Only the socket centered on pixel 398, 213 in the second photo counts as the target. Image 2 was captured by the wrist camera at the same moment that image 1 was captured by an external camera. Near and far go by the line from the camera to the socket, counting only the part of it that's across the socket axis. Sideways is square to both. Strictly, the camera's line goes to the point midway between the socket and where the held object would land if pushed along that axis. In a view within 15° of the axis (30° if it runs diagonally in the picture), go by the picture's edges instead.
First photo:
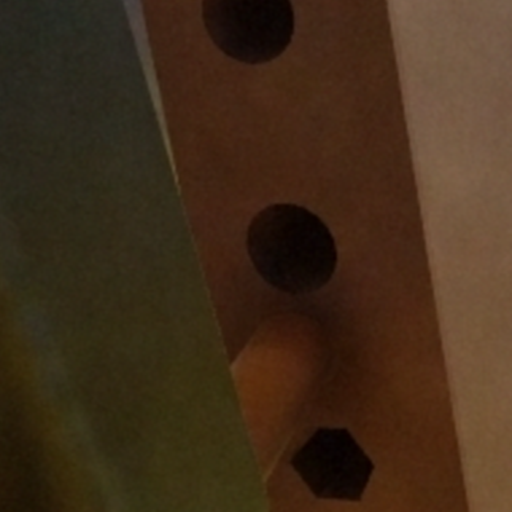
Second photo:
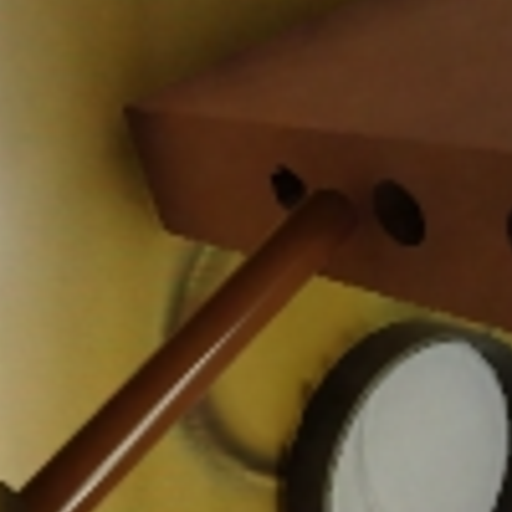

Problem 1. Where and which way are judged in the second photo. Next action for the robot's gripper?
Swing the grasped object's back end 15 degrees toward the top of the picture, pivoting on its leading end. Move the grasped object 3.9 mm toward the bottom of the picture and 6.9 mm toward the viewer. Then guide it straight in.
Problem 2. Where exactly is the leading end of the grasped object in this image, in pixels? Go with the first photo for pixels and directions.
(294, 348)
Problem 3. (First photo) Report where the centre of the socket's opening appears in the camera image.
(291, 249)
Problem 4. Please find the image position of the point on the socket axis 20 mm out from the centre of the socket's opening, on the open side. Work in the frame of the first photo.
(174, 357)
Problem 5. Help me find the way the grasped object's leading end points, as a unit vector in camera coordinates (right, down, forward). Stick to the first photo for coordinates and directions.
[0.26, -0.31, 0.92]
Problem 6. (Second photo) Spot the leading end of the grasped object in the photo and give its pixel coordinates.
(338, 205)
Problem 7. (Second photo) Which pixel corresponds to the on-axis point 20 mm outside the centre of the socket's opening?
(251, 297)
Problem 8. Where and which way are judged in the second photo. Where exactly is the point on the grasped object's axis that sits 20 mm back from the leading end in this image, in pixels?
(224, 325)
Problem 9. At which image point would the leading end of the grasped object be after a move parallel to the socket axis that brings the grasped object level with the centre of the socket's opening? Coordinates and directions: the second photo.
(348, 200)
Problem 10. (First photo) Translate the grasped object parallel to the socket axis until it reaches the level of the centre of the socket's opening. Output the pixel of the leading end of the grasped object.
(302, 340)
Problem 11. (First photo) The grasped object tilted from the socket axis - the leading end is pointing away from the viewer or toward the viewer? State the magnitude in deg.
14 degrees away
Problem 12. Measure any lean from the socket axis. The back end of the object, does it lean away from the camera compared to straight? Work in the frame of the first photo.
No
